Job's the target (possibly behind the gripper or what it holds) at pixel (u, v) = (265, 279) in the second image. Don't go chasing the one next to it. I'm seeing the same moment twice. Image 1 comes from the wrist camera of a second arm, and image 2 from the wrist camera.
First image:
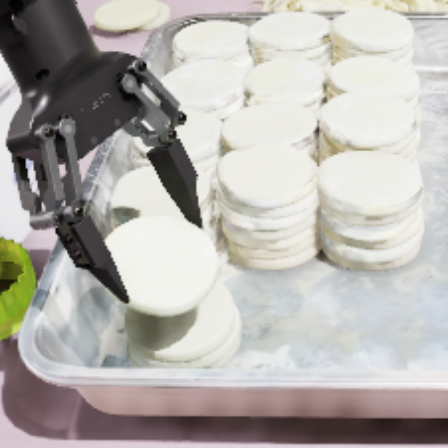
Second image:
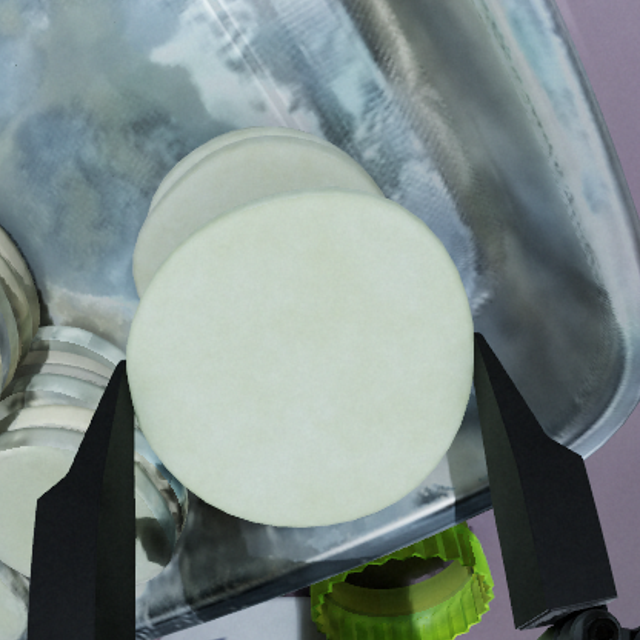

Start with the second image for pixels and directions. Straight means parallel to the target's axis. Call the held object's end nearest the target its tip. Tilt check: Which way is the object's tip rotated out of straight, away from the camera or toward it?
The tip is rotated 13° away from the camera.

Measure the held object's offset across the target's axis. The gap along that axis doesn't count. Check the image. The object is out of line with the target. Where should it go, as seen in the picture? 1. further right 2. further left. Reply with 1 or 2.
2
